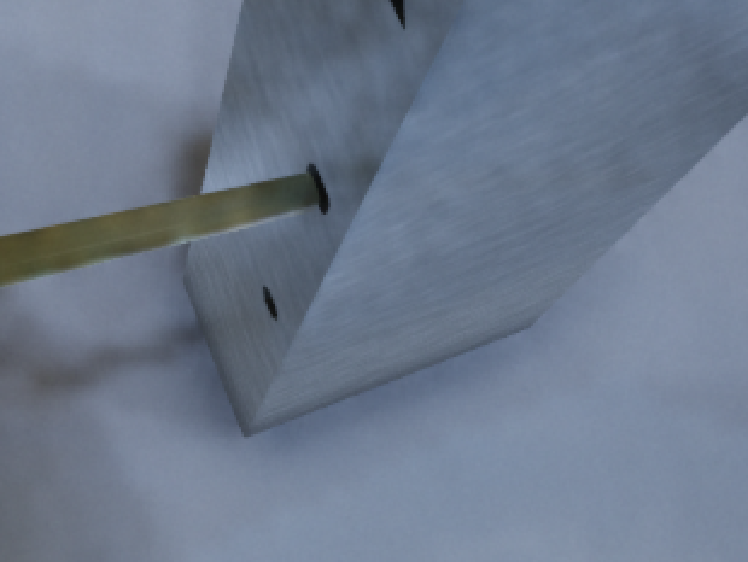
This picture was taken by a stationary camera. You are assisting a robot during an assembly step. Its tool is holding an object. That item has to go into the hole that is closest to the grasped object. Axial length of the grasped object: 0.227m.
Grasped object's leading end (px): [309, 191]
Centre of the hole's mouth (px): [317, 188]
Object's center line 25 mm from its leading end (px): [94, 240]
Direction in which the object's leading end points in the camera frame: [0.90, -0.16, 0.41]
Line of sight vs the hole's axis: 75°
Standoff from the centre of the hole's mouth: 1.8 mm
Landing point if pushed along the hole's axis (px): [324, 186]
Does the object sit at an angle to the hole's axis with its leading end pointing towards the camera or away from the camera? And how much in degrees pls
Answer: Away, 11°
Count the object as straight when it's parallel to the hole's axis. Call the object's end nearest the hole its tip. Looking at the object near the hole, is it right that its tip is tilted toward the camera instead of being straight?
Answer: No
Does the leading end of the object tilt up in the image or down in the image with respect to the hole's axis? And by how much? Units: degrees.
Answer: Down, 6°
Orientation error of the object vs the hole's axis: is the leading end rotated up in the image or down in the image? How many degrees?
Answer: Down, 6°
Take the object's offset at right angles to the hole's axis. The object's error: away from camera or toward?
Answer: Toward the camera.
